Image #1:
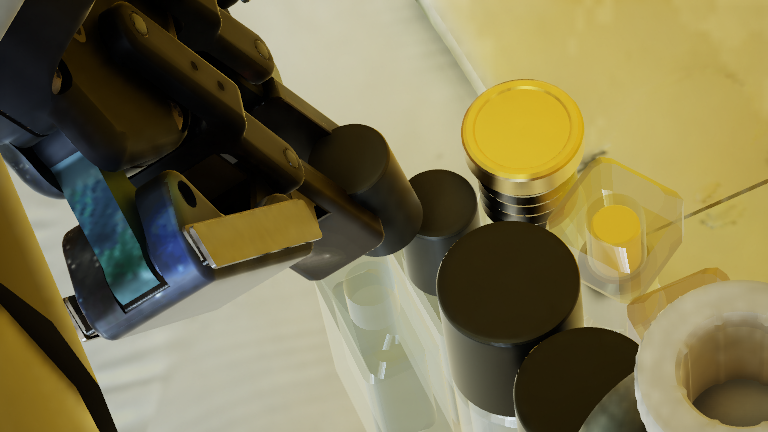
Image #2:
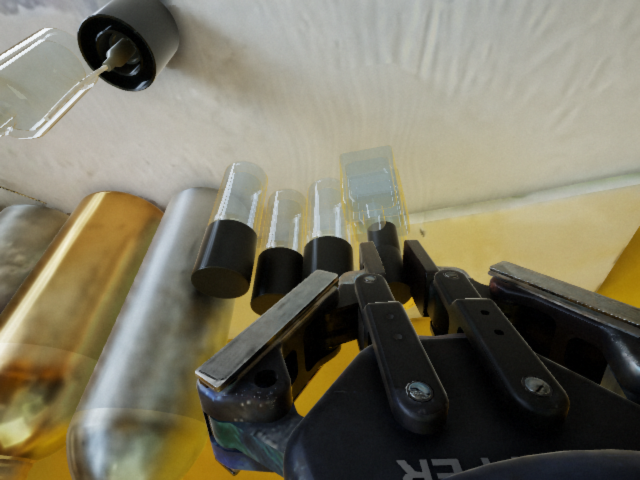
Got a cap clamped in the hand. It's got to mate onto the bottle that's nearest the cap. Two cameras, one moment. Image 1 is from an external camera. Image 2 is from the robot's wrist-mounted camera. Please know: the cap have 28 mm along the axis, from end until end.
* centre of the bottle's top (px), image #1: x=369, y=283
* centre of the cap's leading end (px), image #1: x=382, y=220
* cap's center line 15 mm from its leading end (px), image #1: x=363, y=187
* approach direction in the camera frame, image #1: [0.10, 0.52, 0.85]
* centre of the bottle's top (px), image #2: x=374, y=223
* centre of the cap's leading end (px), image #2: x=383, y=258
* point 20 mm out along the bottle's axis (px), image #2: x=378, y=251
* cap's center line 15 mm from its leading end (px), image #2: x=388, y=277
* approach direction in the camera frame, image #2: [0.01, -0.76, 0.65]
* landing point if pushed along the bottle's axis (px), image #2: x=379, y=231
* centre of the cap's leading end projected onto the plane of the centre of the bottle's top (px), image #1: x=391, y=264
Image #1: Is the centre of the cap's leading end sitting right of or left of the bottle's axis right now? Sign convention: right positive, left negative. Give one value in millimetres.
+6.0
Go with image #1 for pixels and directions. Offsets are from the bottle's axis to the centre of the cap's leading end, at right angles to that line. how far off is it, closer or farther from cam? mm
farther, 3.8 mm
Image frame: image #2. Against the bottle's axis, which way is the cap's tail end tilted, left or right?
right
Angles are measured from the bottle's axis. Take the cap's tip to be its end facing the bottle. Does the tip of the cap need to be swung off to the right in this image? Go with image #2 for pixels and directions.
Yes.
